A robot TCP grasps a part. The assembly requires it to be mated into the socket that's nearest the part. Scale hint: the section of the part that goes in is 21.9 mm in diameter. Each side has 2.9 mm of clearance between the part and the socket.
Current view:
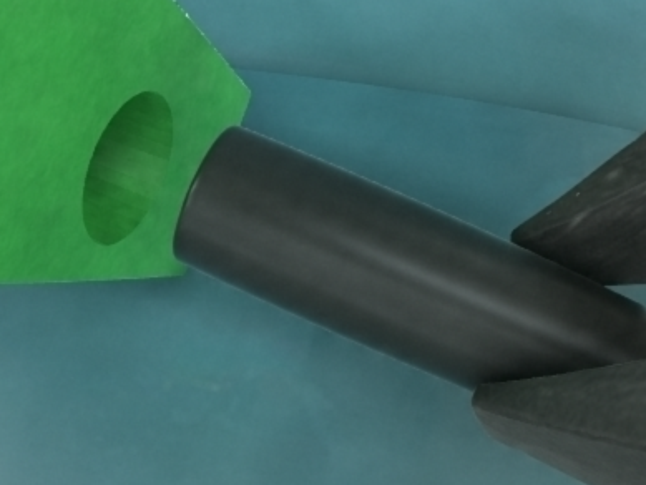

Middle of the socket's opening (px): [132, 169]
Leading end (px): [204, 191]
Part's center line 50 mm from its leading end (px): [508, 325]
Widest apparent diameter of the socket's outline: 163 px
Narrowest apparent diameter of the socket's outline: 75 px
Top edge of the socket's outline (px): [160, 94]
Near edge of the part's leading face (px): [187, 185]
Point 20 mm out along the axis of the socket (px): [238, 209]
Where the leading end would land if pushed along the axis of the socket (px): [116, 159]
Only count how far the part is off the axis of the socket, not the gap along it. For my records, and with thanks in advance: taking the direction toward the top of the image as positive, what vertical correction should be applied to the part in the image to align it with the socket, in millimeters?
-1 mm
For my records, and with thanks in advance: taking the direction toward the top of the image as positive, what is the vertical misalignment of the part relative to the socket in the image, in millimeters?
+1 mm
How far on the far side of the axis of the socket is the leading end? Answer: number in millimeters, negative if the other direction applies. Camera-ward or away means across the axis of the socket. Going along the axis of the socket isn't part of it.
-7
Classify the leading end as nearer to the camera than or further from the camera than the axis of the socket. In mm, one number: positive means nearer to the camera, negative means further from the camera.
7
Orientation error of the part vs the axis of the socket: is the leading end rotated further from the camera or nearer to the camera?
Nearer
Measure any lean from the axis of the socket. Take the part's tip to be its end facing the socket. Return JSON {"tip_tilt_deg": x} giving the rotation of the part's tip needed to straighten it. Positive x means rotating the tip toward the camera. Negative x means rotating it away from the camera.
{"tip_tilt_deg": -7}
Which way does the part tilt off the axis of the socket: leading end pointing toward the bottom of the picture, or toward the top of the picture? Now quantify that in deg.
Up, 3°
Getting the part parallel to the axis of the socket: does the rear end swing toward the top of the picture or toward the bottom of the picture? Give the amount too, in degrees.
Up, 3°
